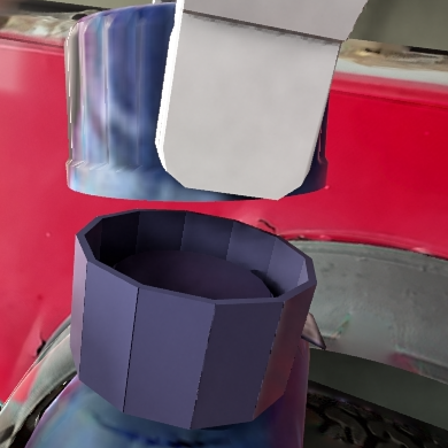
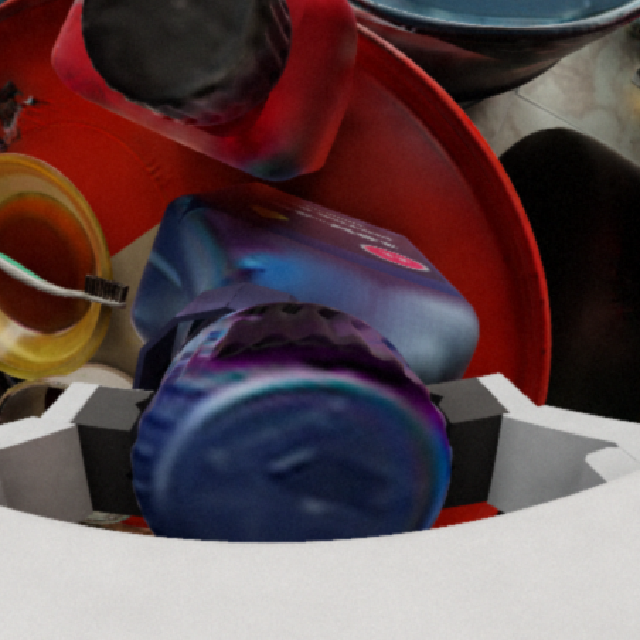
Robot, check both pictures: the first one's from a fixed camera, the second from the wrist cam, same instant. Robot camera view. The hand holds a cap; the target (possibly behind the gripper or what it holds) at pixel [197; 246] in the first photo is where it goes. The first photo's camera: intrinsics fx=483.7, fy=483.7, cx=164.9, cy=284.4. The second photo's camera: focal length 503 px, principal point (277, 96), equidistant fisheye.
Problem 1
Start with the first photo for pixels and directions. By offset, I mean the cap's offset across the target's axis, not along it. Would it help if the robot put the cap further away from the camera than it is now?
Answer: No
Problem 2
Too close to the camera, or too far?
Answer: Too far.
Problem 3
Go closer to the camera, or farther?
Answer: Closer.
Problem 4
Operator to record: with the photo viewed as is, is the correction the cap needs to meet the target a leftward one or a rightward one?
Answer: Rightward
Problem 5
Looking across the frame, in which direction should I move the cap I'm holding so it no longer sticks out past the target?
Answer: To the right.
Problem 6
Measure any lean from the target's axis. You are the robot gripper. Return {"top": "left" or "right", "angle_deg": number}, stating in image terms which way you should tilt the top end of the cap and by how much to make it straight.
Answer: {"top": "right", "angle_deg": 8.9}
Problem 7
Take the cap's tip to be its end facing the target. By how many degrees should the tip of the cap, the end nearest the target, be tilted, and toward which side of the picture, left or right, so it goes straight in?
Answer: 8.9° to the left
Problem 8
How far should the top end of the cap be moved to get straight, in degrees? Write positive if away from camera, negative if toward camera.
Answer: -5.8°
